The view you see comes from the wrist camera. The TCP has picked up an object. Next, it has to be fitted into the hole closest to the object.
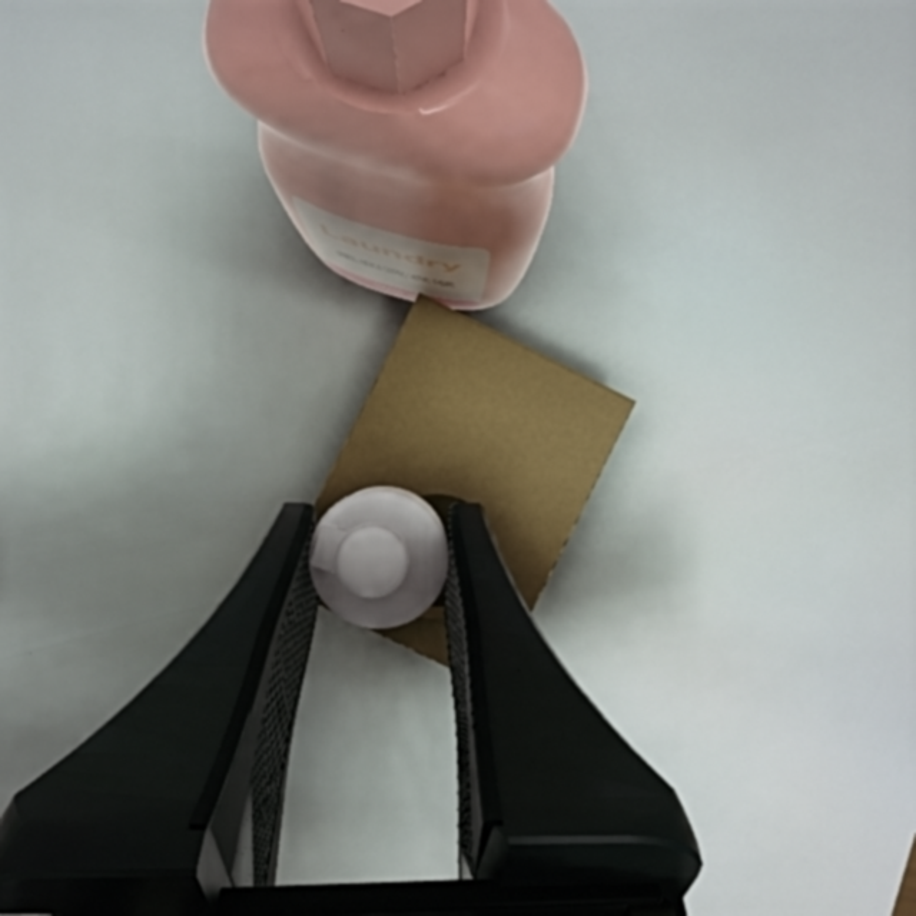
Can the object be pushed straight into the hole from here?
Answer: Not yet. Shift the object 1.04 cm to the right and 0.30 cm toward the bottom of the picture. Then guide it straight in.
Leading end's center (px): [384, 549]
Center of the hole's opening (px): [436, 556]
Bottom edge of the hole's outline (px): [436, 618]
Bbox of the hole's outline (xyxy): [374, 494, 498, 618]
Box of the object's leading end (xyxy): [321, 486, 446, 611]
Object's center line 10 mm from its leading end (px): [380, 556]
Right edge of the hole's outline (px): [498, 556]
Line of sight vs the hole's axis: 9°
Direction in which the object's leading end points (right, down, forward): [-0.03, 0.00, 1.00]
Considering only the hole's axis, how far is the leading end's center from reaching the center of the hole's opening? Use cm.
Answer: Hard to tell from nearly end-on: probably 0.00 to 1.50 cm. A look from the side would settle it.
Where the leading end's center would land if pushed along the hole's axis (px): [387, 542]
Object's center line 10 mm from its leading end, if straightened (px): [379, 557]
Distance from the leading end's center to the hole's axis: 1.09 cm
